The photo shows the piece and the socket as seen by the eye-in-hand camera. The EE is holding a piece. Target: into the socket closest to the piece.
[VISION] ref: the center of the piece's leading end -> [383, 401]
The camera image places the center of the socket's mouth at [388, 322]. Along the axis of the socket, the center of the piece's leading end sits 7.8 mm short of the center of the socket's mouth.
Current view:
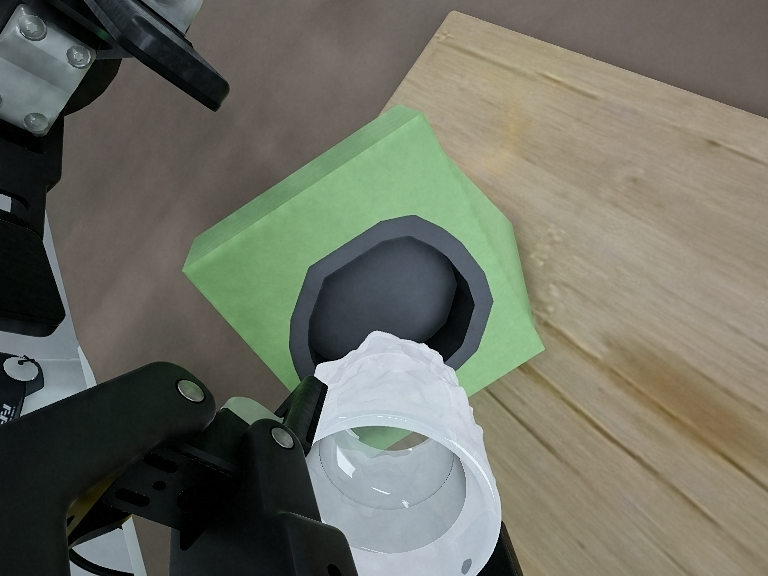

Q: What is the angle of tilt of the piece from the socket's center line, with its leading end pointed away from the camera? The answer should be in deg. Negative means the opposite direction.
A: 12
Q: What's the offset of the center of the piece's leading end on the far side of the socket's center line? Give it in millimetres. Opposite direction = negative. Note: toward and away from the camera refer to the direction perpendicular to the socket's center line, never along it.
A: 24.8
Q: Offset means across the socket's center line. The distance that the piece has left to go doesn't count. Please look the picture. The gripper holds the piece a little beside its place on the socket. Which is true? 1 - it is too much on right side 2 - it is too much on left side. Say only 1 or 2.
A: 2
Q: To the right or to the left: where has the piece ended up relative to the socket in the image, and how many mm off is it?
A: To the left, 12.2 mm
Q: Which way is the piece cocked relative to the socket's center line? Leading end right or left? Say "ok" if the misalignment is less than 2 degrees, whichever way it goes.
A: Right
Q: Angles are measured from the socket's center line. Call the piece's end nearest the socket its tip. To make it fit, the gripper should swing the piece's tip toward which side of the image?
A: Left
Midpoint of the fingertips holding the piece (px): [385, 465]
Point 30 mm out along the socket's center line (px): [411, 369]
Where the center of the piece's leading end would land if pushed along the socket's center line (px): [378, 388]
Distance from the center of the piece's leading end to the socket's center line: 27.6 mm
